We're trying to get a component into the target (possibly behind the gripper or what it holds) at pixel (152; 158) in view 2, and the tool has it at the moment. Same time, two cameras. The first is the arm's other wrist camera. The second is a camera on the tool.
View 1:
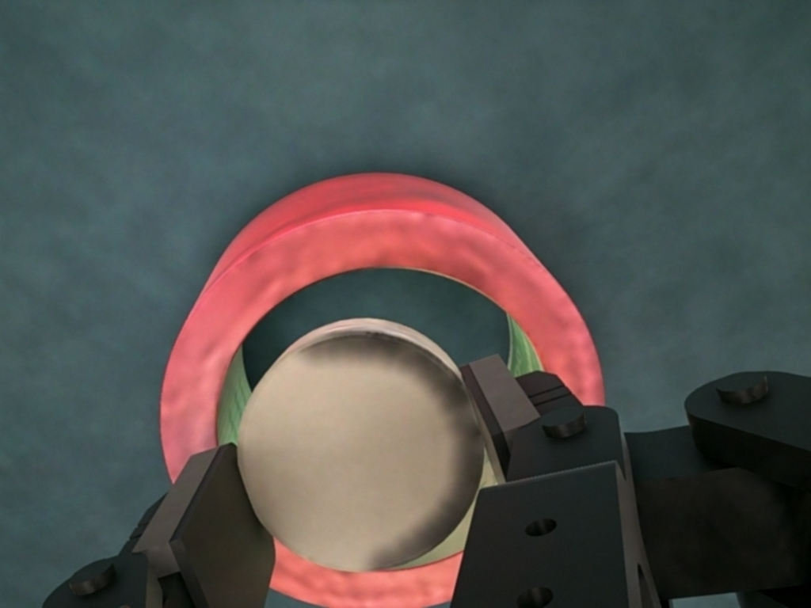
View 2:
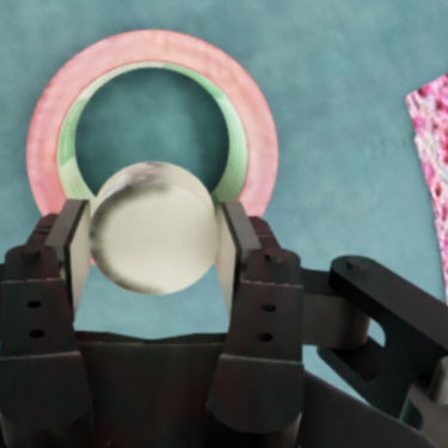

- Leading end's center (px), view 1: (364, 426)
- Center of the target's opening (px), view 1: (386, 429)
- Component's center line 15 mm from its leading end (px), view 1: (361, 449)
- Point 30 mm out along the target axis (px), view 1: (395, 502)
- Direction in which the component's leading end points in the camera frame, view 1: [-0.01, -0.10, 0.99]
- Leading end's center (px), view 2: (153, 216)
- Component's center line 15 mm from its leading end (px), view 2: (153, 238)
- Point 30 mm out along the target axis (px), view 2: (152, 170)
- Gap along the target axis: 27.9 mm
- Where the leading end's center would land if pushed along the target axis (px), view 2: (153, 199)
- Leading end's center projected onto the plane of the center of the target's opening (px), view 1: (361, 367)
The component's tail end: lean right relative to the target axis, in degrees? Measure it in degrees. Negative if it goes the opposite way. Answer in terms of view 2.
-0.7
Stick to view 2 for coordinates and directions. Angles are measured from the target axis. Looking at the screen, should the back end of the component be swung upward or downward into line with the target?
upward
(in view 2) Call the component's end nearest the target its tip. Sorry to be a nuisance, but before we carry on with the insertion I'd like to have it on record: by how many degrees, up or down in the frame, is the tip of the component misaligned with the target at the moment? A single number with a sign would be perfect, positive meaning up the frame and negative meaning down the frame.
+13.0°
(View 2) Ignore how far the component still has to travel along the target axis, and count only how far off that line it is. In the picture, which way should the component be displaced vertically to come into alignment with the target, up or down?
Up
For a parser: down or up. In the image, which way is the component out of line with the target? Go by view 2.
down
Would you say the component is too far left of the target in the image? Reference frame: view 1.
Yes
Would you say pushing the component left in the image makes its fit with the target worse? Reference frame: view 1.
Yes
